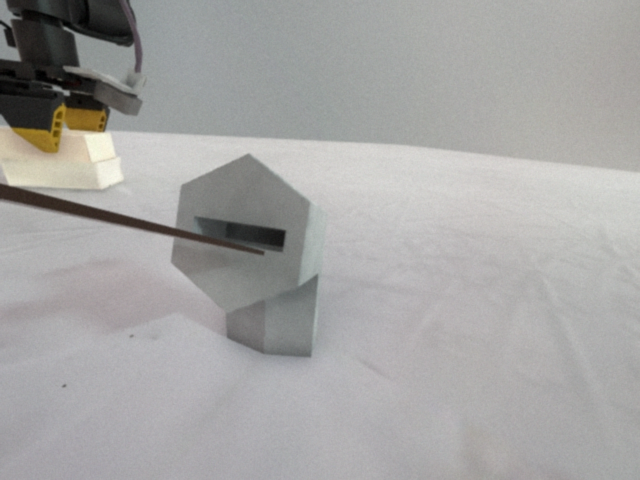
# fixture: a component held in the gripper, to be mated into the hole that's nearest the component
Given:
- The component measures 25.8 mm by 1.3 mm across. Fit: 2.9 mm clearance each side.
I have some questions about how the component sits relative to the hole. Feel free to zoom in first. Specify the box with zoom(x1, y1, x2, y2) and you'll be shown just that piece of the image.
zoom(20, 60, 350, 390)
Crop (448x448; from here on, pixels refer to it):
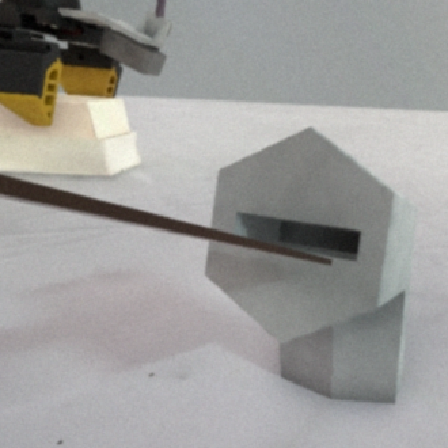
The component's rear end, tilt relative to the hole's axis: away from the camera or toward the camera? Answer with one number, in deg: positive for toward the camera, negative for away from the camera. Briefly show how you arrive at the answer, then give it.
If it were straight, the component would be seen about 28° from end-on
It's seen about 30° from end-on
Its rear end leans 30 - 28 = 2° away from the camera, so its leading end points toward the camera
Answer: -2
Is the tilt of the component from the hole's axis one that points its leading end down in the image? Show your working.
Leading end at (283, 253)
30 mm back along its center line: (180, 230)
If it were straight, that would be at (184, 258)
The difference has a component of 29.0 px up in the image
At about 6.69 px/mm, that's 29.0 / 6.69 = 4.3 mm
Its rear end leans asin(4.3 / 30) = 8° that way, so its leading end points down in the image
Answer: Yes
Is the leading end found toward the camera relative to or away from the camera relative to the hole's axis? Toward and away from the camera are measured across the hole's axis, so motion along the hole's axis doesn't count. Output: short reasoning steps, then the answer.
Leading end at (283, 253), hole at (294, 236)
Gap along the axis ≈ 3.1 mm
Pushed straight in, it lands at (290, 253)
Its miss has a component of 4.9 px away from the camera
Scale that way ≈ 3.97 px/mm
Offset = 4.9 / 3.97 = 1.2 mm
Answer: Away
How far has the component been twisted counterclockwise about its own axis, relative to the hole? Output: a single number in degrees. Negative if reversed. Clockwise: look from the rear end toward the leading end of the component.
-1
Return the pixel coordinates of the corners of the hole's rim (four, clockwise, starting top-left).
(236, 211), (360, 230), (356, 261), (232, 240)
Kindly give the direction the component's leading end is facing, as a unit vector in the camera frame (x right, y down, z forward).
[0.20, 0.14, 0.97]
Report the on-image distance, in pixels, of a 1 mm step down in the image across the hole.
4.3
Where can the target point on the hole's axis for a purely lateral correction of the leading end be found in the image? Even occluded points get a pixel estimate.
(288, 235)
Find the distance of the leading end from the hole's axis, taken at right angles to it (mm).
4.2 mm
